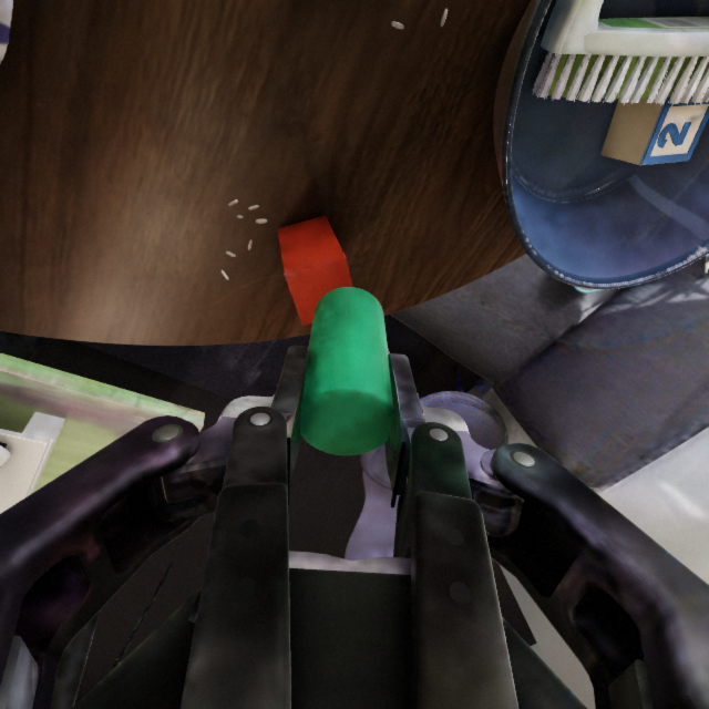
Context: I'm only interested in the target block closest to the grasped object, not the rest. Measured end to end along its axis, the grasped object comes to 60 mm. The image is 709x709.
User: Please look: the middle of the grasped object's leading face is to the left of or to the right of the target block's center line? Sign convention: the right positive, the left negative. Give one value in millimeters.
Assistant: +7

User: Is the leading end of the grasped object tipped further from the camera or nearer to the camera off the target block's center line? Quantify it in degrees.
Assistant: 4.1° further

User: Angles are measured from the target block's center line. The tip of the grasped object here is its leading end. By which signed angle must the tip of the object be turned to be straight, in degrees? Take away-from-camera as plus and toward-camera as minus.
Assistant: -4.1°

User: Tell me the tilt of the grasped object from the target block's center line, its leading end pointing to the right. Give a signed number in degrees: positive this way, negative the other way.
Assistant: +11.5

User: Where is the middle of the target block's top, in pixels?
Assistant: [323, 293]

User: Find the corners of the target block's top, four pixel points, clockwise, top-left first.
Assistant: [283, 274], [346, 257], [358, 310], [302, 326]

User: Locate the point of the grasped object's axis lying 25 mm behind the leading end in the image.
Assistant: [347, 352]

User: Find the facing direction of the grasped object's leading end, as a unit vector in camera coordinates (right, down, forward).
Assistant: [0.00, -0.60, 0.80]

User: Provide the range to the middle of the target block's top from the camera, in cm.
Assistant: 18.0 cm

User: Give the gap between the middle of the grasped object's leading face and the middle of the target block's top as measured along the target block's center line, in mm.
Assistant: 25

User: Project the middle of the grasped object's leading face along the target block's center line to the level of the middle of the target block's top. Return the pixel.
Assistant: [338, 289]

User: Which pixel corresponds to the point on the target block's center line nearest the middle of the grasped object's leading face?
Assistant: [332, 322]
